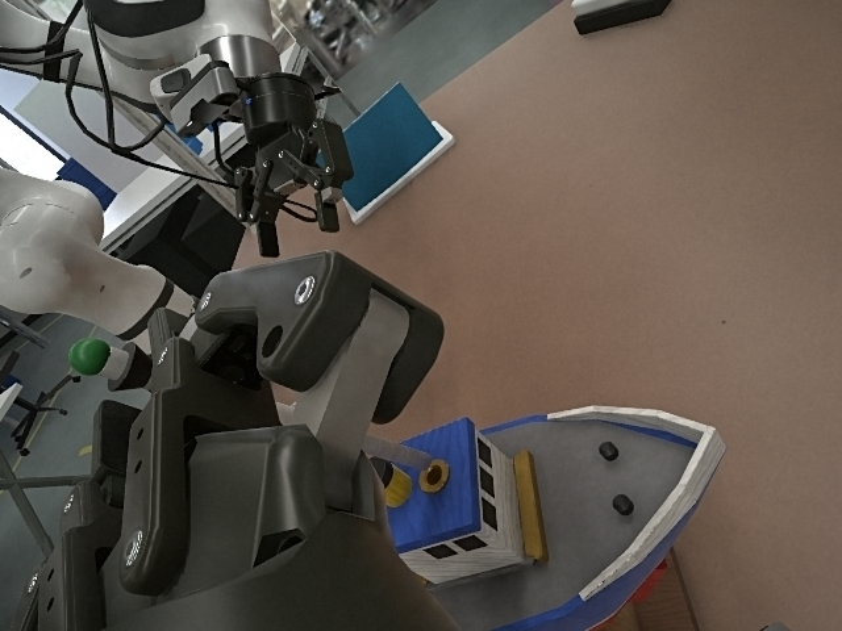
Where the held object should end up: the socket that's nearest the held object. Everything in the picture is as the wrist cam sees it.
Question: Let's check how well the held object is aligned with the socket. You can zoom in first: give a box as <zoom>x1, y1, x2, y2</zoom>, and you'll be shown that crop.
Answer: <zoom>370, 390, 510, 530</zoom>
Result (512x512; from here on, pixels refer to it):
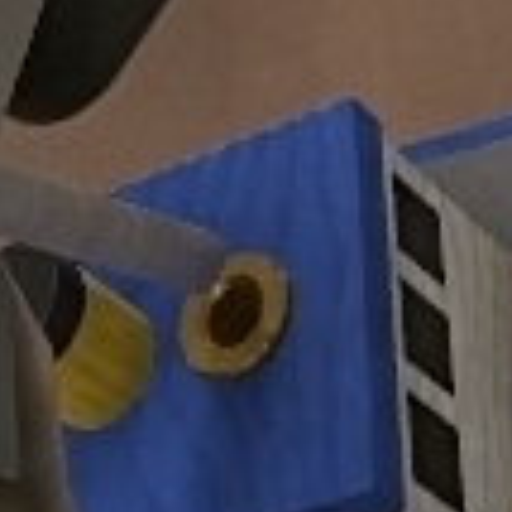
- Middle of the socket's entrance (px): (229, 312)
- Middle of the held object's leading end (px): (210, 266)
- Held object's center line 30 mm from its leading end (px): (40, 211)
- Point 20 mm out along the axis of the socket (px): (138, 242)
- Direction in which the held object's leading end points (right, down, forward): [0.67, 0.38, 0.64]
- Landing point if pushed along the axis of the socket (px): (256, 302)
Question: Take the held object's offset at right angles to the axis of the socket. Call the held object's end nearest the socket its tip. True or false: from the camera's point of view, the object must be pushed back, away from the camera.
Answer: True
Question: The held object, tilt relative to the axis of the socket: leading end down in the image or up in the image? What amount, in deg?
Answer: Up, 14°
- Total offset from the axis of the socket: 4.2 mm
